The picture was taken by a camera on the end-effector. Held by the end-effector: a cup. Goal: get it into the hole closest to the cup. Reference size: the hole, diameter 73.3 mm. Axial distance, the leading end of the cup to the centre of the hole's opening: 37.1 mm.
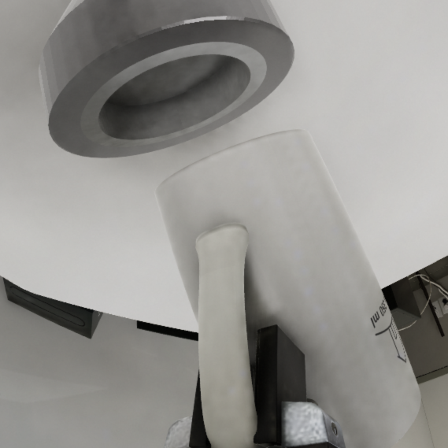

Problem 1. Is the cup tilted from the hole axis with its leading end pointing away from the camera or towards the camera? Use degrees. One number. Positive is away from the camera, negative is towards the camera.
-5
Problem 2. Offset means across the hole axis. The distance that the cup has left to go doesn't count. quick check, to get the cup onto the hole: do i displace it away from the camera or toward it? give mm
away from the camera, 4 mm
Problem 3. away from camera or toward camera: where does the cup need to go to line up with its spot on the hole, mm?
away from camera, 4 mm
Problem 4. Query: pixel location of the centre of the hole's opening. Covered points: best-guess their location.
(176, 102)
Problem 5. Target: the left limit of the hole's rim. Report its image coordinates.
(103, 132)
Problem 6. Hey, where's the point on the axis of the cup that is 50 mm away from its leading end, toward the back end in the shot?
(275, 272)
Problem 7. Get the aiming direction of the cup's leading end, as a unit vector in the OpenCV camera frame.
[-0.37, -0.93, 0.01]
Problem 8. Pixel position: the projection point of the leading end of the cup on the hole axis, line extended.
(202, 175)
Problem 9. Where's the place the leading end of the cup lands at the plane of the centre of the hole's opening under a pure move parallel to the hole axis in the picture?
(203, 88)
